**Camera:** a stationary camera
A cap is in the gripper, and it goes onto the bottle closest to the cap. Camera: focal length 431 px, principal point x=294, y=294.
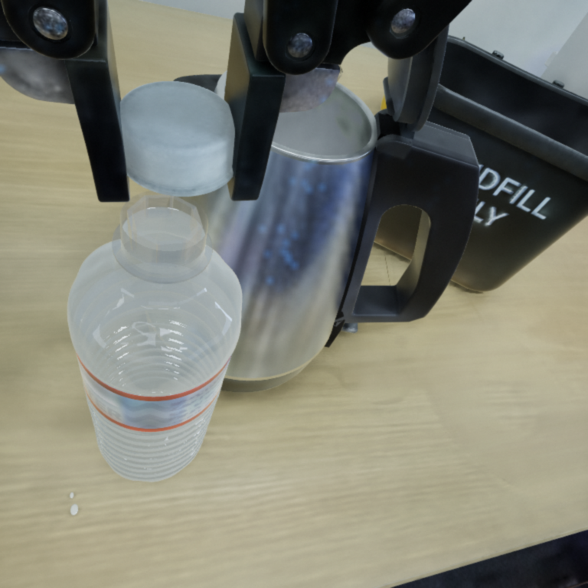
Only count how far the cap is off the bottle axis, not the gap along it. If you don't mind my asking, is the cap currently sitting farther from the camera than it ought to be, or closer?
closer

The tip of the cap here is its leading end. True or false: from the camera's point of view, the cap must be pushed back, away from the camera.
True

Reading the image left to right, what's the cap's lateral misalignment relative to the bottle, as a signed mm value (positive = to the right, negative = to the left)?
+3 mm

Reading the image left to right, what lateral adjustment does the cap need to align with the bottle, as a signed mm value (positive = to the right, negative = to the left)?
-3 mm

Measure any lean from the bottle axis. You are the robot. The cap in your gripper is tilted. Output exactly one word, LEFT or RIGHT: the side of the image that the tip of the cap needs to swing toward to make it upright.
LEFT

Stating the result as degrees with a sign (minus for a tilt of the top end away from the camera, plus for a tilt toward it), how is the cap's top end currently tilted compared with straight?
+2.6°

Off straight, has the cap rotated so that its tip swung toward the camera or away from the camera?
Away from the camera
